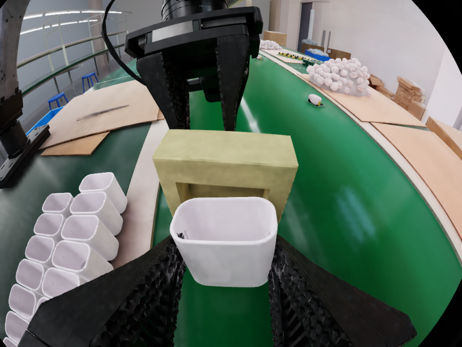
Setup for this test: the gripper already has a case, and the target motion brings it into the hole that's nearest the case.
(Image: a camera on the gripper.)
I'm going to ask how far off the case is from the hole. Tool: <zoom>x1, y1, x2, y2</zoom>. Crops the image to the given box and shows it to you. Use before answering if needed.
<zoom>160, 130, 370, 340</zoom>
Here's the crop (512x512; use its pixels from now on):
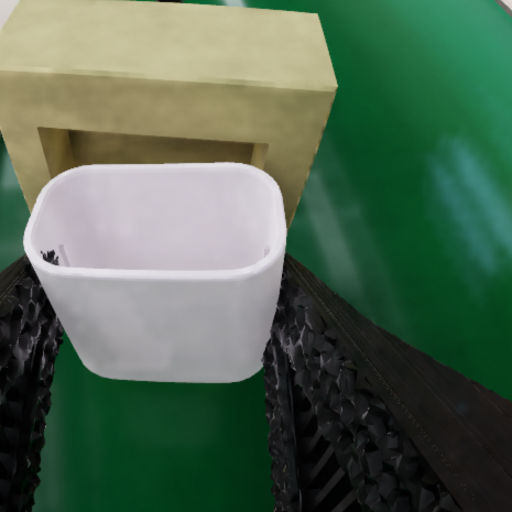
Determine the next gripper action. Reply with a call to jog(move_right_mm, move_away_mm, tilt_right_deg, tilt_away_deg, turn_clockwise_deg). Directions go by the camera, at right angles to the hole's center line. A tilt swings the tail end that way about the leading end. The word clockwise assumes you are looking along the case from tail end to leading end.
jog(-4.9, -0.8, 0, 9, 6)
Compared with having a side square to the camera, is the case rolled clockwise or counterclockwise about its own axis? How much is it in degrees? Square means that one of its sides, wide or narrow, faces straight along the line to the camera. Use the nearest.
9 degrees counterclockwise
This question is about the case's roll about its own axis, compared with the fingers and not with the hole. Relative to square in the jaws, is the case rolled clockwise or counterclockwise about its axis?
counterclockwise
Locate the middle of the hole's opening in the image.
(152, 201)
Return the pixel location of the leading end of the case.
(170, 234)
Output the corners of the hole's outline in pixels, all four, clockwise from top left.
(36, 126), (269, 143), (241, 254), (69, 239)
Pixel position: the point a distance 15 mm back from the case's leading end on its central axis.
(164, 290)
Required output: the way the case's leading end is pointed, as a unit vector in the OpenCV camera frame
[0.07, -0.56, 0.83]
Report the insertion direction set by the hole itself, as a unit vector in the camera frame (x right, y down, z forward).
[0.09, -0.68, 0.73]
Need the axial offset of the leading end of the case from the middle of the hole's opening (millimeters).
7.9
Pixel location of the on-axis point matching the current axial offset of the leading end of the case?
(148, 229)
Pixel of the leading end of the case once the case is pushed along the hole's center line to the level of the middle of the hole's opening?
(173, 205)
